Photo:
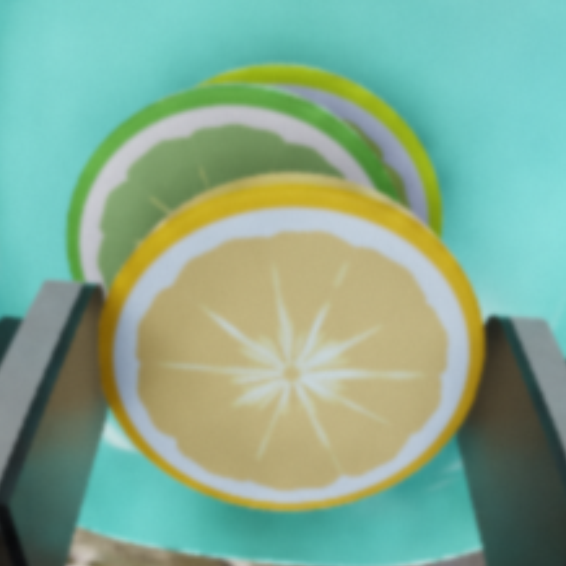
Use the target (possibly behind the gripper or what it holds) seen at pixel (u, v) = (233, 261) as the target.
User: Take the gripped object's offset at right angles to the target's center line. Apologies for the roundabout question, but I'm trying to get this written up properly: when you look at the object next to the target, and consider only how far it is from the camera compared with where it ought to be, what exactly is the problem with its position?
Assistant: It's too far from the camera
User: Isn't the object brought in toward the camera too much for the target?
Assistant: No
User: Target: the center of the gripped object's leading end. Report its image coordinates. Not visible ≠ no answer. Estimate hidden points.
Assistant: (290, 340)
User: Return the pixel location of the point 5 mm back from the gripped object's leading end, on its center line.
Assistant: (291, 360)
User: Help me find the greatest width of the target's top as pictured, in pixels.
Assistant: 345 px
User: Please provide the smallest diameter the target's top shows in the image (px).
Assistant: 306 px
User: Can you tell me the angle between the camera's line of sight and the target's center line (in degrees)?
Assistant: 27°
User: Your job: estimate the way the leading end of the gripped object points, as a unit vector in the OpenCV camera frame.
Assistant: [0.00, -0.44, 0.90]
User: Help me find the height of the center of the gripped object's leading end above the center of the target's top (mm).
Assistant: 9.2 mm
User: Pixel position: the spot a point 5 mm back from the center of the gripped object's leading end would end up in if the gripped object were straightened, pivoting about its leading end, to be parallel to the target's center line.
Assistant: (290, 361)
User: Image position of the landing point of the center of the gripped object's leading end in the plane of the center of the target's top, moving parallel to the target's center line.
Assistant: (290, 306)
